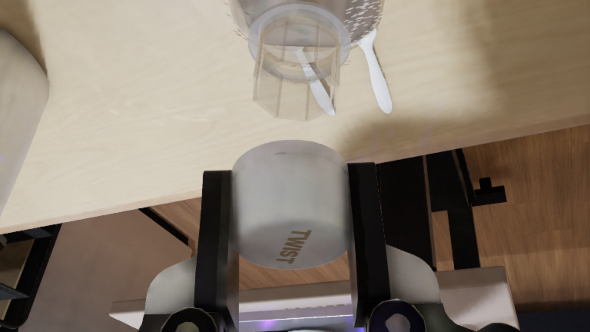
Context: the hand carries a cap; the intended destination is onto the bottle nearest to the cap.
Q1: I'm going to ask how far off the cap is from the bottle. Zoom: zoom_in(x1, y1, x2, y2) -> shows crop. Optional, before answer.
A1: zoom_in(80, 0, 410, 330)
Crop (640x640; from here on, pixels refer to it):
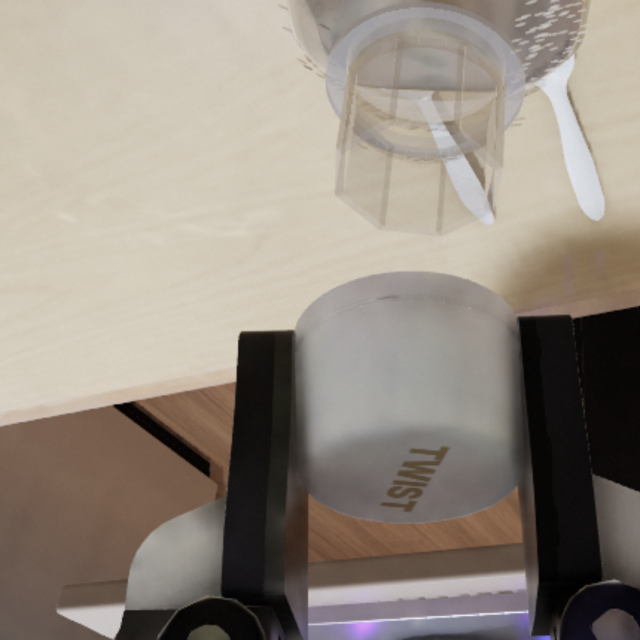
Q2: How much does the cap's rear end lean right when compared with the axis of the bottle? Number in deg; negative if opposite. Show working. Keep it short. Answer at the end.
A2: Leading end at (406,340)
20 mm back along its center line: (410,467)
If it were straight, that would be at (395,468)
The difference has a component of 14.8 px right
At about 7.65 px/mm, that's 14.8 / 7.65 = 1.9 mm
Its rear end leans asin(1.9 / 20) = 5° that way, so its leading end points left
Final answer: 5
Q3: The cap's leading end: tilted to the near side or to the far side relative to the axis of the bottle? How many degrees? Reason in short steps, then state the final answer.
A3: If it were straight, the cap would be seen about 57° from end-on
It's seen about 56° from end-on
Its rear end leans 57 - 56 = 1° to the near side, so its leading end points to the far side
Final answer: far side, 1 degree
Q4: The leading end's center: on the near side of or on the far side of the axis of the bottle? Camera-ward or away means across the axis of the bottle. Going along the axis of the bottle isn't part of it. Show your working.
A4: Leading end at (406,340), bottle at (417,181)
Gap along the axis ≈ 25.4 mm
Pushed straight on, it lands at (418,204)
Its miss has a component of 22.9 px to the far side
Scale that way ≈ 4.33 px/mm
Offset = 22.9 / 4.33 = 5.3 mm
Final answer: far side
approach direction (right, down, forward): [0.07, -0.83, 0.56]
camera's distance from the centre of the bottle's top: 15.1 cm
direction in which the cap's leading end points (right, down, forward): [-0.03, -0.82, 0.58]
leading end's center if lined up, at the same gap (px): (404,319)
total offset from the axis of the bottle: 5.3 mm
